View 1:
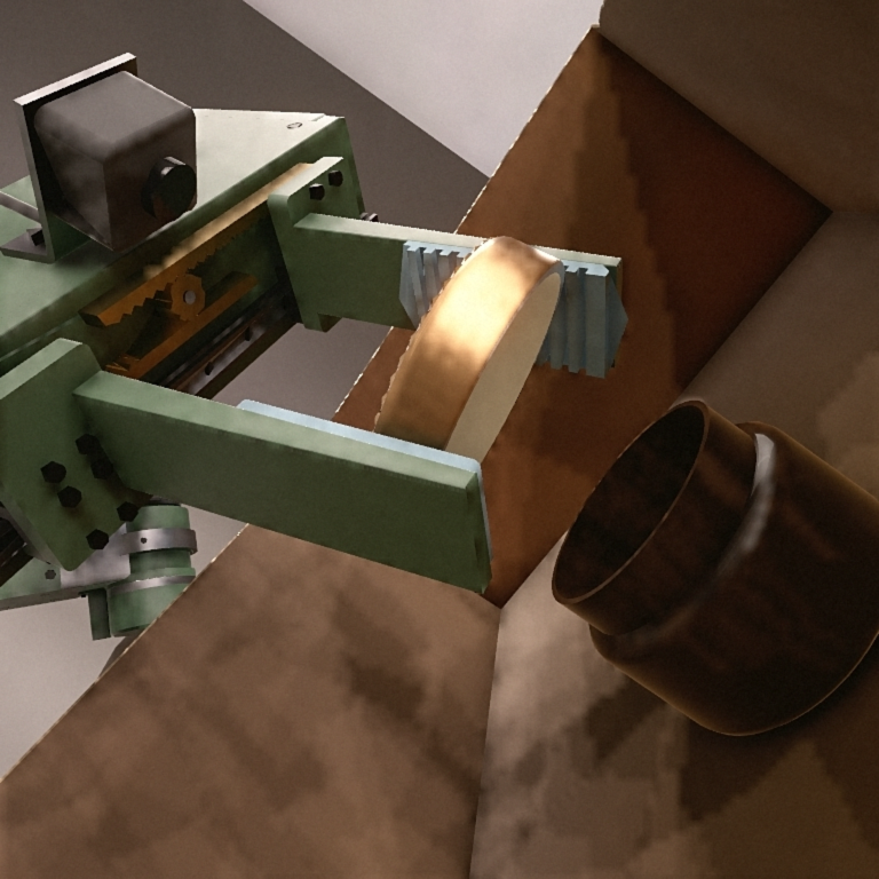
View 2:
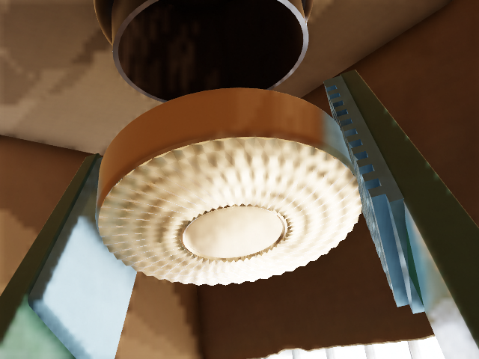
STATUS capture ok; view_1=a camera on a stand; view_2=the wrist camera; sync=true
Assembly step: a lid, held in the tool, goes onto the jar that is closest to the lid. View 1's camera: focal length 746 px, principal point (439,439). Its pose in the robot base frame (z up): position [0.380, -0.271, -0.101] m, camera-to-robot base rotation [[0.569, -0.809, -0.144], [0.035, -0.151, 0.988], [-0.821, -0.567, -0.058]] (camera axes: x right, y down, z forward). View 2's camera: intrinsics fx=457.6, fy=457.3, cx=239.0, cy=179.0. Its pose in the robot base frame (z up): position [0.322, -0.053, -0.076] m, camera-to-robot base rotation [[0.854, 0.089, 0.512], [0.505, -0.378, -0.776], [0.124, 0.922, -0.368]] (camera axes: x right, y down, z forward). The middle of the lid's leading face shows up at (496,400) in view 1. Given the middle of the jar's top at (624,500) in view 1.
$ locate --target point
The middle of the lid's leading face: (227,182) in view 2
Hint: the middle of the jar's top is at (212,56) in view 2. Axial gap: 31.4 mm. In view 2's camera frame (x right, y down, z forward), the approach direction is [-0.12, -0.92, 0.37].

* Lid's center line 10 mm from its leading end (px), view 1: (449,376)
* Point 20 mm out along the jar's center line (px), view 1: (539,440)
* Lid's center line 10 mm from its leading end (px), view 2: (232,219)
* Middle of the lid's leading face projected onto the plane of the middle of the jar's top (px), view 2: (213,65)
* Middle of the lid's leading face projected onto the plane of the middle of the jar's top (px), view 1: (633,496)

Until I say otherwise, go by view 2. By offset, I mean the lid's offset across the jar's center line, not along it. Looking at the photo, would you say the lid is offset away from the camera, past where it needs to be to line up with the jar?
Yes

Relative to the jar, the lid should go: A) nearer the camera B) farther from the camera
A

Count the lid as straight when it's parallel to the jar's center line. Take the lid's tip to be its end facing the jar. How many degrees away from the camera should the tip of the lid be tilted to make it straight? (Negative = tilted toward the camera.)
-16°

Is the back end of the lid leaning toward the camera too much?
Yes

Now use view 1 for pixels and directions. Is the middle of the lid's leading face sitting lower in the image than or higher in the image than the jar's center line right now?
Higher
